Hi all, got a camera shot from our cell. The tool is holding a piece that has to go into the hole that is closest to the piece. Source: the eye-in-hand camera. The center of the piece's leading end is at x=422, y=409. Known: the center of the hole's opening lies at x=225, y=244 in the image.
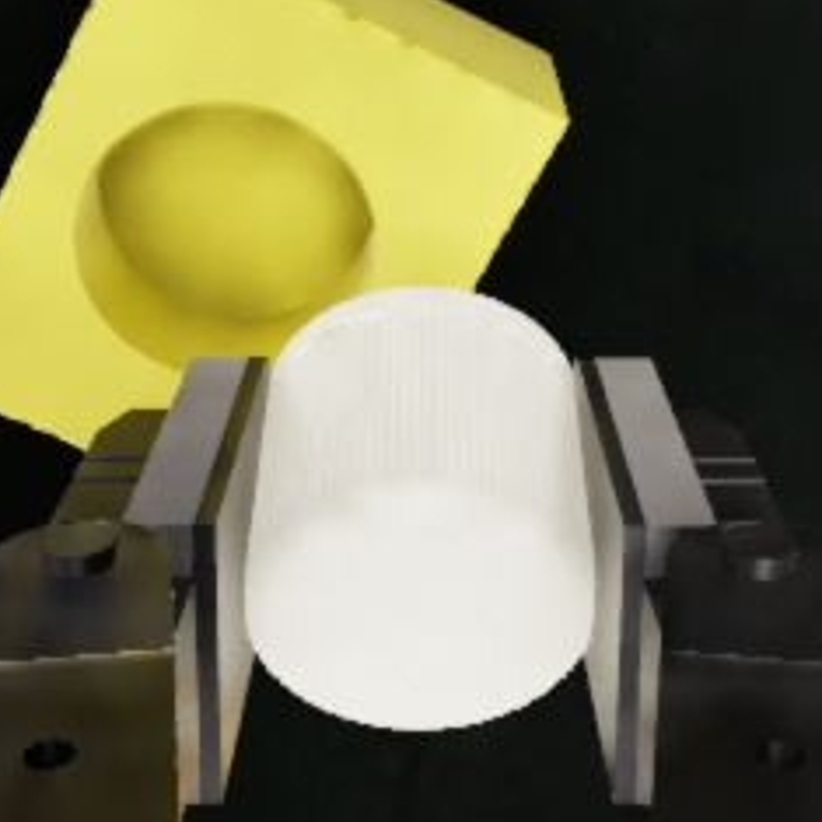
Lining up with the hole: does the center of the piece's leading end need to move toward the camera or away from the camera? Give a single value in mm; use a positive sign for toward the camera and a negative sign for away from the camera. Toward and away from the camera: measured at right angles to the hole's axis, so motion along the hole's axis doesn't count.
4.9

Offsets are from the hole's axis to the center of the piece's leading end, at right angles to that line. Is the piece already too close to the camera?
No

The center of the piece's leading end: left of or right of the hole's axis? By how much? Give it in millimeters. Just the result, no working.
20.7 mm right

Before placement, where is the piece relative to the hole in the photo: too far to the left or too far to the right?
It's too far to the right.

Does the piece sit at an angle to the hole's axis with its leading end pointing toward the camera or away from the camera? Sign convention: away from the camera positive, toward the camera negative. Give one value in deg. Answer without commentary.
-13

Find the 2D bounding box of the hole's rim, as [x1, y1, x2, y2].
[74, 102, 376, 379]

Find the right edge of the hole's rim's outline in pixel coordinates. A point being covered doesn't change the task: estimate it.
x=375, y=259

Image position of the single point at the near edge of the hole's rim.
x=237, y=102

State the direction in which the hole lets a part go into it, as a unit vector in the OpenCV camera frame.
[-0.04, -0.34, 0.94]

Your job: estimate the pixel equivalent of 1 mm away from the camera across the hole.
8.9

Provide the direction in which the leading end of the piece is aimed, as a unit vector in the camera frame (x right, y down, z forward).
[-0.02, -0.55, 0.84]

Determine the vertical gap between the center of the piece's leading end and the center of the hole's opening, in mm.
22.4

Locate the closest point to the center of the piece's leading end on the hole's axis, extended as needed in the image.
x=202, y=340

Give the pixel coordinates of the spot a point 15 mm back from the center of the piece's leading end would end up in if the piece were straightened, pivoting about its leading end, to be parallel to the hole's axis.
x=424, y=494

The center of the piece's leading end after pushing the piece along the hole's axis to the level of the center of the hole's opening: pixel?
x=419, y=307
